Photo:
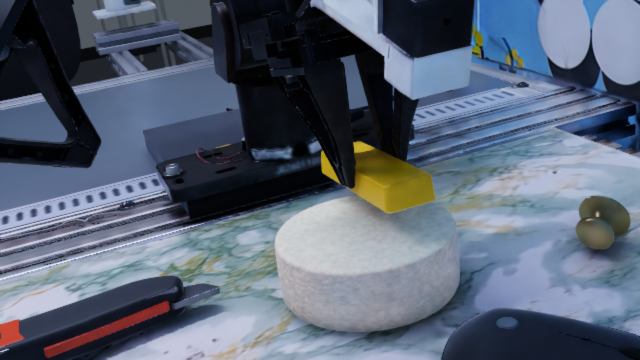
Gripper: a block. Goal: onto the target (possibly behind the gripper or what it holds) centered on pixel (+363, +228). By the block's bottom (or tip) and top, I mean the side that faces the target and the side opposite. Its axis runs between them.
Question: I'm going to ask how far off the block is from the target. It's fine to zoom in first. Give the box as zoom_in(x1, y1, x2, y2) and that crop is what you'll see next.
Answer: zoom_in(210, 40, 530, 360)
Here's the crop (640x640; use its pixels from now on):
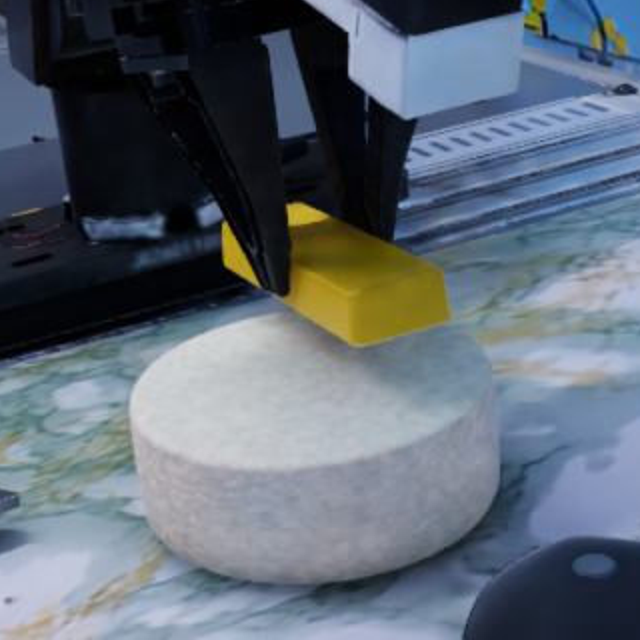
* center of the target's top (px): (307, 376)
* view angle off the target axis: 65°
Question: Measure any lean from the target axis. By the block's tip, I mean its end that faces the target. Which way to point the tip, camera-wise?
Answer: Away from the camera.
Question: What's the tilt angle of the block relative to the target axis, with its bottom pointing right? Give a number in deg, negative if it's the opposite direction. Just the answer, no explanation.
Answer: 1
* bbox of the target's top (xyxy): [130, 304, 490, 464]
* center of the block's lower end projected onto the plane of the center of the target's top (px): (333, 337)
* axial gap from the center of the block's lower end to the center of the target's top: 15 mm
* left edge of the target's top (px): (129, 395)
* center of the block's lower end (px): (328, 291)
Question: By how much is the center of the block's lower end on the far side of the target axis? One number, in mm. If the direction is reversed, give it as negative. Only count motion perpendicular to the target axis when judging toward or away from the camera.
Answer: 25
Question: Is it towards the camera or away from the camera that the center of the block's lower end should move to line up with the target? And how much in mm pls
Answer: 25 mm towards
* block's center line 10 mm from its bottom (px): (324, 259)
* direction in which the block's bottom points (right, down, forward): [0.14, 0.94, 0.31]
